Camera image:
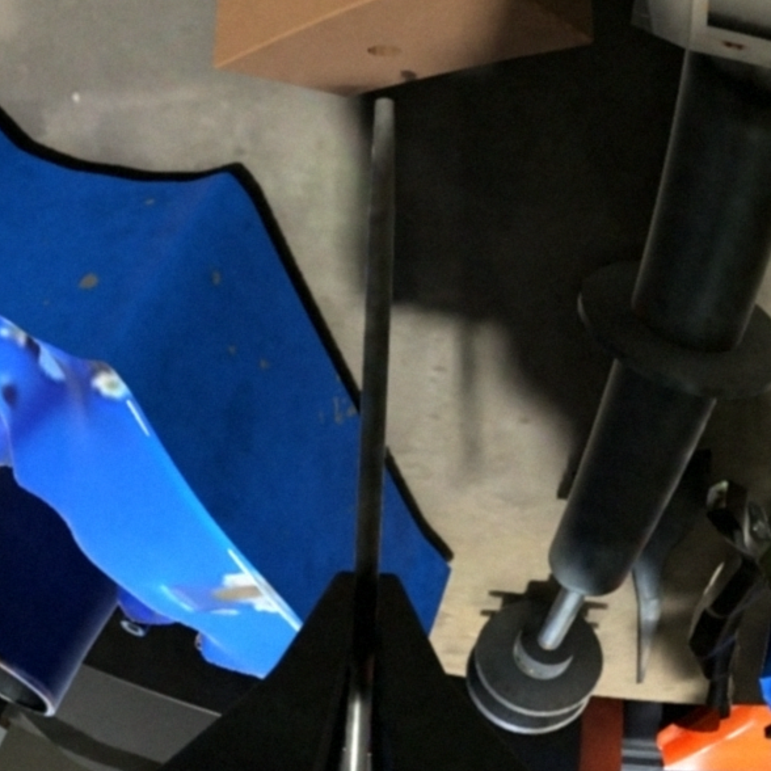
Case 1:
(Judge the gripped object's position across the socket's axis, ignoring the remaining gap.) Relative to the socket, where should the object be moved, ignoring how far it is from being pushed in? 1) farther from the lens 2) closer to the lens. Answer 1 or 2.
1

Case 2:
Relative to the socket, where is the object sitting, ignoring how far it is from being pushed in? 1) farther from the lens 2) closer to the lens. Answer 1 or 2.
2

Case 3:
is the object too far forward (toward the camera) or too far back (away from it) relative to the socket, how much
too far forward, 2.5 mm

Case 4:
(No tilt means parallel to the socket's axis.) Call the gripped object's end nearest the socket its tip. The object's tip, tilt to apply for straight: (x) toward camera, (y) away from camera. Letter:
x

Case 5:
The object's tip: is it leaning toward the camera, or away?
away

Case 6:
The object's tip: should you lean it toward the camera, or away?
toward
